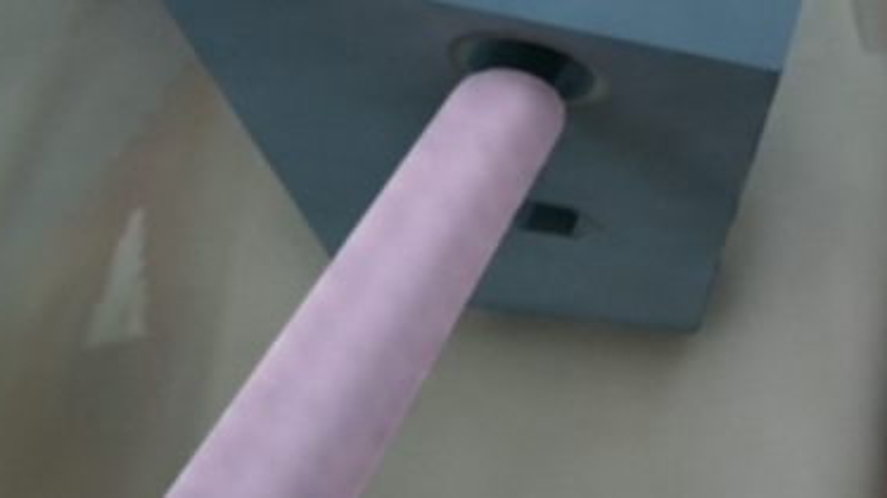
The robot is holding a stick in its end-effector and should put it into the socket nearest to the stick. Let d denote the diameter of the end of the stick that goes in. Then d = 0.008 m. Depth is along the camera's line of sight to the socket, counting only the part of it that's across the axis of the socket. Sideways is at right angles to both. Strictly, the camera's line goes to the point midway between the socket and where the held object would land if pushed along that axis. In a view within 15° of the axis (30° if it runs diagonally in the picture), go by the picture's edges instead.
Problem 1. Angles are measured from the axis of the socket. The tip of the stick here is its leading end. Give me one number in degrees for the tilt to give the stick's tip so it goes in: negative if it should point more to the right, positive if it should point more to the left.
+5°
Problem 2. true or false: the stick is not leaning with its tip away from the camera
false
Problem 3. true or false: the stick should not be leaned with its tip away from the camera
true
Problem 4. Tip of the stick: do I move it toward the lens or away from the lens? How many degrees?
Toward the lens, 8°
